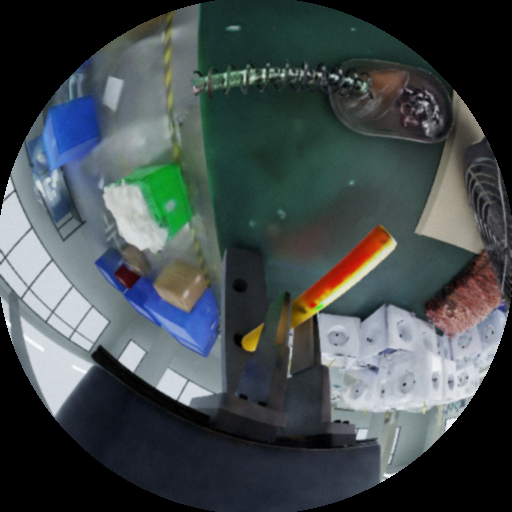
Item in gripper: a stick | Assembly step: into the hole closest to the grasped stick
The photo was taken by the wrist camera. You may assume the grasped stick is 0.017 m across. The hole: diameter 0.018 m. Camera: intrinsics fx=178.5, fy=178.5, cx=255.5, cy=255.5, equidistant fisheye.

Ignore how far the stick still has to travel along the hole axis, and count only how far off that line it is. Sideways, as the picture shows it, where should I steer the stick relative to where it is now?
Further left
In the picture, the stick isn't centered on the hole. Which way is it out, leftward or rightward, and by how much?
Rightward, 4.7 mm
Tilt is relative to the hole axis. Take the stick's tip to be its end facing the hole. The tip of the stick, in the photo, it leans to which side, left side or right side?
left
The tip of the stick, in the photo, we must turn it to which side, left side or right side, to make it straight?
right
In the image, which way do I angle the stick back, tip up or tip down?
Tip up
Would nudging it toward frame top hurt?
No
